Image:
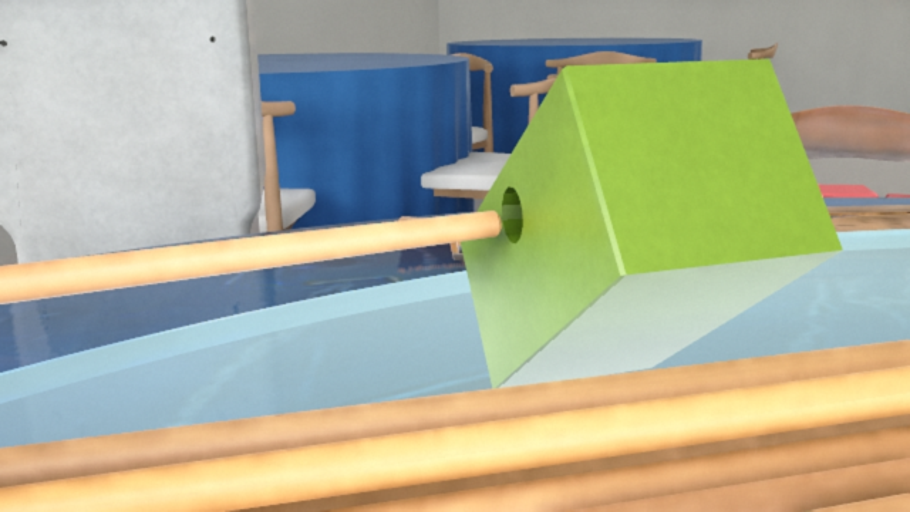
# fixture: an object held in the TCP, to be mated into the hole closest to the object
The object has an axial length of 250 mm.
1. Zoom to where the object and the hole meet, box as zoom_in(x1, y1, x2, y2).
zoom_in(360, 130, 560, 330)
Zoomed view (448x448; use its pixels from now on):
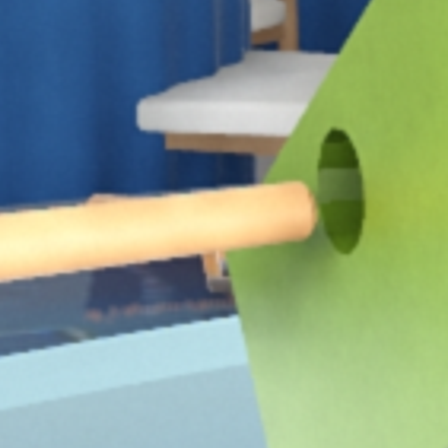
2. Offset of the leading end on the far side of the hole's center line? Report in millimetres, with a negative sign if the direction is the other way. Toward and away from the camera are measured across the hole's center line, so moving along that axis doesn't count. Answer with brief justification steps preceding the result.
Leading end at (309, 209), hole at (340, 191)
Gap along the axis ≈ 1.9 mm
Pushed straight in, it lands at (329, 207)
Its miss has a component of 11.9 px to the far side
Scale that way ≈ 4.02 px/mm
Offset = 11.9 / 4.02 = 3.0 mm
Answer: 3.0
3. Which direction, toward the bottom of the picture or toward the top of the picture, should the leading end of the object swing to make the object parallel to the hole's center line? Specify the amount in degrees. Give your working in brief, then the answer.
Leading end at (309, 209)
20 mm back along its center line: (92, 236)
If it were straight, that would be at (91, 229)
The difference has a component of 7.4 px toward the bottom of the picture
At about 11.63 px/mm, that's 7.4 / 11.63 = 0.6 mm
Its back end leans asin(0.6 / 20) = 2° that way, so its leading end points toward the top of the picture
Answer: Down, 2 degrees
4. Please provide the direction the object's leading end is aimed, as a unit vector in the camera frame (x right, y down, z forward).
[0.95, -0.13, 0.29]
